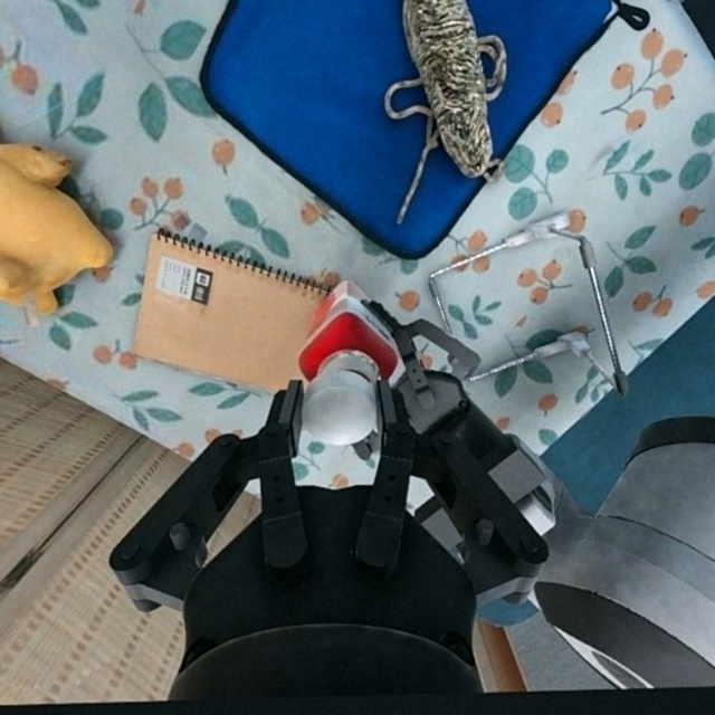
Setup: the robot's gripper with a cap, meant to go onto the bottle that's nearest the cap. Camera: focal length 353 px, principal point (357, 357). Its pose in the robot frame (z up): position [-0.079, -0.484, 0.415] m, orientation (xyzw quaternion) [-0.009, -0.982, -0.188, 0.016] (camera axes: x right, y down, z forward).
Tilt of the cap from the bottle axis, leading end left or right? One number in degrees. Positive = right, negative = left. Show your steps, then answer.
Leading end at (339, 399)
10 mm back along its center line: (339, 410)
If it were straight, that would be at (339, 408)
The difference has a component of 0.2 px left
At about 1.84 px/mm, that's 0.2 / 1.84 = 0.1 mm
Its tail end leans asin(0.1 / 10) = 1° that way, so its leading end points right
Final answer: 1
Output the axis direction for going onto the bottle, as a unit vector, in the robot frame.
[0.00, 0.00, -1.00]
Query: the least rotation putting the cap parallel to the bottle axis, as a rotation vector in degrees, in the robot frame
[10, -1, 0]
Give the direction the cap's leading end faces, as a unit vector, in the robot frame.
[-0.02, -0.17, -0.99]
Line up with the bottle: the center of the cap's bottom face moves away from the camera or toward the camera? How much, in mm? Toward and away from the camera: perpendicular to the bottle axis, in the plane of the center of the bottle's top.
toward, 0.5 mm
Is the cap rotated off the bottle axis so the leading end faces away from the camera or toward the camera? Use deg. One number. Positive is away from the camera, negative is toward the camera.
-10
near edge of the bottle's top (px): (348, 366)
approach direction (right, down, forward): [-0.03, -0.37, 0.93]
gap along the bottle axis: 7.5 mm
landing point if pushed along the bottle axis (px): (340, 393)
